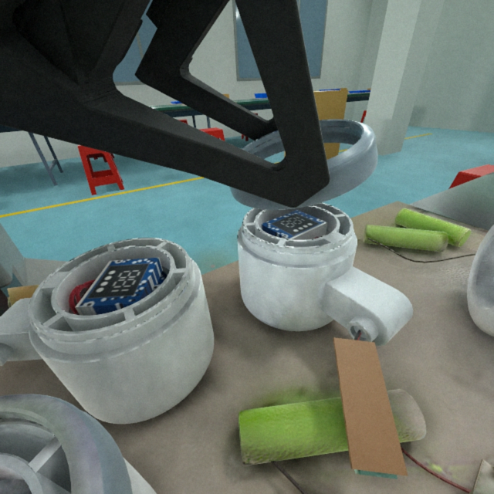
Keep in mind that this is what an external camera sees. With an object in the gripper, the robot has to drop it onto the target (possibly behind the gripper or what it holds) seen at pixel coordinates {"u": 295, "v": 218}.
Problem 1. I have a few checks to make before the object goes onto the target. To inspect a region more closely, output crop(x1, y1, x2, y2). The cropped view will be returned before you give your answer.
crop(120, 50, 370, 300)
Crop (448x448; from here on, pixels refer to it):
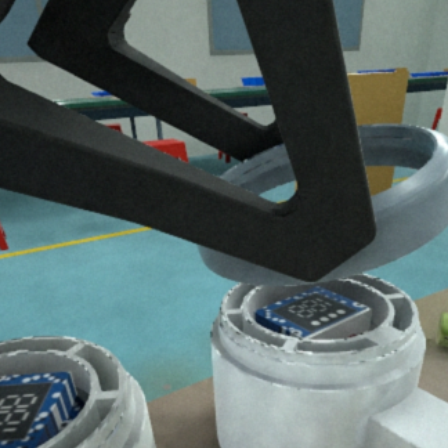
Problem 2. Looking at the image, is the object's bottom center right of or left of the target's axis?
left
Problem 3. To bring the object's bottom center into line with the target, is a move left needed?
no
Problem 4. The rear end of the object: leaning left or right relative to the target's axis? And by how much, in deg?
left, 12 degrees
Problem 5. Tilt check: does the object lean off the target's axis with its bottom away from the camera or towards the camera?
away
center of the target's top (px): [315, 302]
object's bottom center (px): [319, 215]
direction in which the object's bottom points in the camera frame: [0.28, 0.74, 0.61]
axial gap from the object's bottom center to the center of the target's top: 23.1 mm
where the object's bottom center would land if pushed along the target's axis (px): [313, 303]
